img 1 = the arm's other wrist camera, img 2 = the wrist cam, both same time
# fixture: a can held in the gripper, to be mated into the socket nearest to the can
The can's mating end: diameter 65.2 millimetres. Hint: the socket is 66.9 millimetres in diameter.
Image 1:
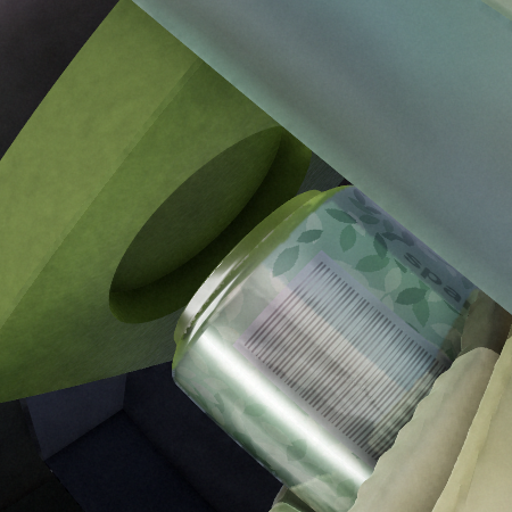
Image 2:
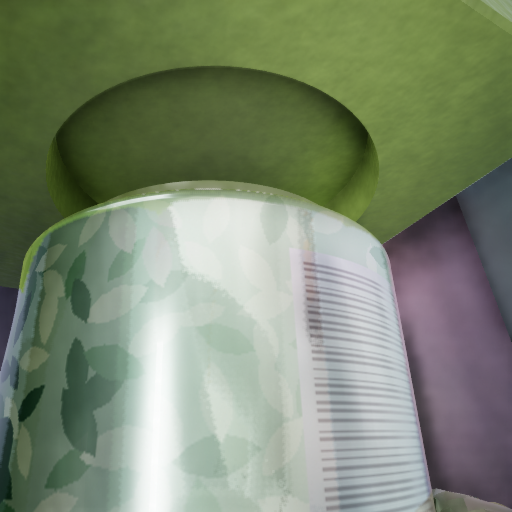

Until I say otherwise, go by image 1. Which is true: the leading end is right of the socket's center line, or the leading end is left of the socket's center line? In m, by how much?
0.001 m left

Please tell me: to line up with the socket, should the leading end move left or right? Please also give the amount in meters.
0.001 m right

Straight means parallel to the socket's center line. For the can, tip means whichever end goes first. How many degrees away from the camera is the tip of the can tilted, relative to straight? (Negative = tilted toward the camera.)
-4.2°

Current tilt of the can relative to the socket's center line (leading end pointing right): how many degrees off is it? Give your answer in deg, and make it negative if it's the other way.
-1.9

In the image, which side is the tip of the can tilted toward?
Left

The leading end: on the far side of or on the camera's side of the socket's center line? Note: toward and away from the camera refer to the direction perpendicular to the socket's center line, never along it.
Far side

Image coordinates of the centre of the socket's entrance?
(218, 231)

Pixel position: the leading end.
(248, 267)

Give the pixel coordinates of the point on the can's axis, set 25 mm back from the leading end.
(324, 336)

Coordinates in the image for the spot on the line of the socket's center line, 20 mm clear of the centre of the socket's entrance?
(273, 287)

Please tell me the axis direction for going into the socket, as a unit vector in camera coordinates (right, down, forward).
[-0.71, -0.61, 0.35]

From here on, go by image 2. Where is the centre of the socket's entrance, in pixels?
(218, 202)

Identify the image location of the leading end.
(213, 251)

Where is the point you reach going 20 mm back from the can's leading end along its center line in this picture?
(213, 352)

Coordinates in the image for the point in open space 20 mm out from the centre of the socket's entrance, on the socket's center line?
(221, 288)

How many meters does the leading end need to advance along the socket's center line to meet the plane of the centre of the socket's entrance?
0.012 m

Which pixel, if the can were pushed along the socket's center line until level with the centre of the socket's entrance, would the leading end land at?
(212, 202)

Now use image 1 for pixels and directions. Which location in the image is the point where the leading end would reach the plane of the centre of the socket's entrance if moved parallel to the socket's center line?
(216, 235)
